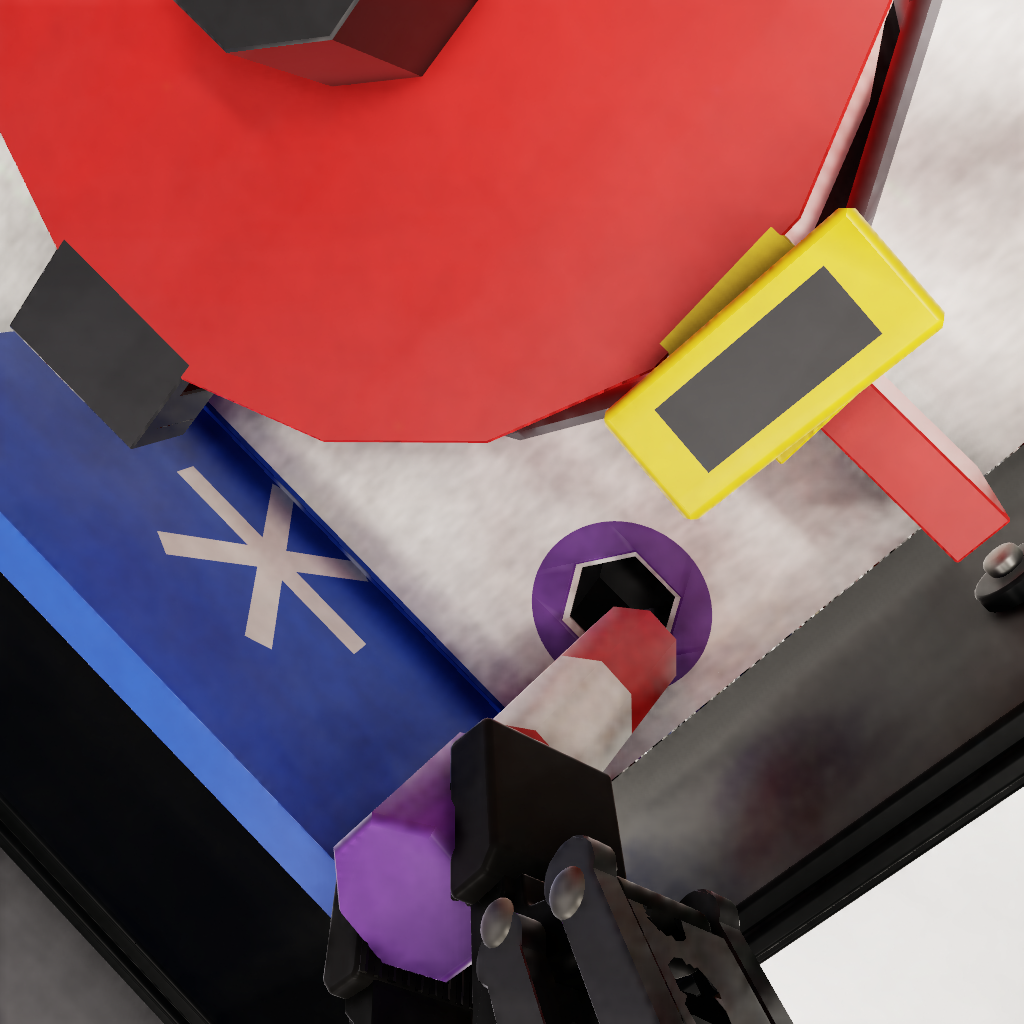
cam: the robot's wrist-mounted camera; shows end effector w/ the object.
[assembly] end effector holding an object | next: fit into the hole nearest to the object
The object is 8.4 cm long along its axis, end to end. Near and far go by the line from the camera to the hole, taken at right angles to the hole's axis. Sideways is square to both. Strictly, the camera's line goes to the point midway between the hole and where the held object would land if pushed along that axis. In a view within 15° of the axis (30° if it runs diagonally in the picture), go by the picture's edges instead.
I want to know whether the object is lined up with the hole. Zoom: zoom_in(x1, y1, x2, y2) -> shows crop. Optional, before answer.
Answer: zoom_in(510, 480, 780, 750)
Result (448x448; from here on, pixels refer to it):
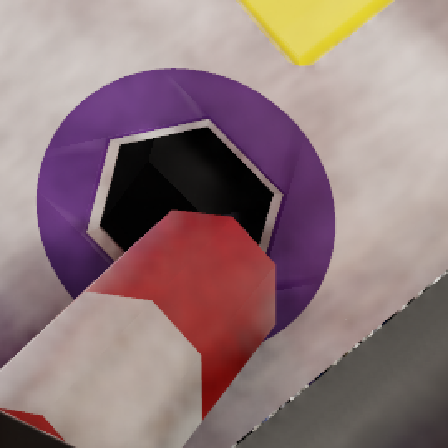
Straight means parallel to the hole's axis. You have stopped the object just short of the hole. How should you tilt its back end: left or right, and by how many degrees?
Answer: Right, 6.8°
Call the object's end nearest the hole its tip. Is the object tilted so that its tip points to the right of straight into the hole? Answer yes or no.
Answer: yes
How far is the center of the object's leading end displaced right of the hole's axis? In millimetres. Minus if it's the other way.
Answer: 6
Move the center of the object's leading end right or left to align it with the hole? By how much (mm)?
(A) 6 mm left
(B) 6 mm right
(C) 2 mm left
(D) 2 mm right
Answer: A
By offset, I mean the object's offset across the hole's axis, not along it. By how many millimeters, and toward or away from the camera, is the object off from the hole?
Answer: 1 mm away from the camera.
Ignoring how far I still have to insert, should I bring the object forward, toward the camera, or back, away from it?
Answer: I should bring it forward.
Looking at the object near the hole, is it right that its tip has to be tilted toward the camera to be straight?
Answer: No
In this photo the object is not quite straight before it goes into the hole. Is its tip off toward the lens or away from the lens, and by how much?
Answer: Toward the lens, 4.4°
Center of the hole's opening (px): (182, 215)
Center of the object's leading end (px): (230, 254)
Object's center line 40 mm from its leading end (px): (86, 412)
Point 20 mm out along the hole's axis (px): (141, 282)
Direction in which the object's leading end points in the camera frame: [0.43, -0.24, 0.87]
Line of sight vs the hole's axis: 22.4°
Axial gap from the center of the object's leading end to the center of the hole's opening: 1 mm
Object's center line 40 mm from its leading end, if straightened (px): (149, 415)
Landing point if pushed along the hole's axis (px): (232, 250)
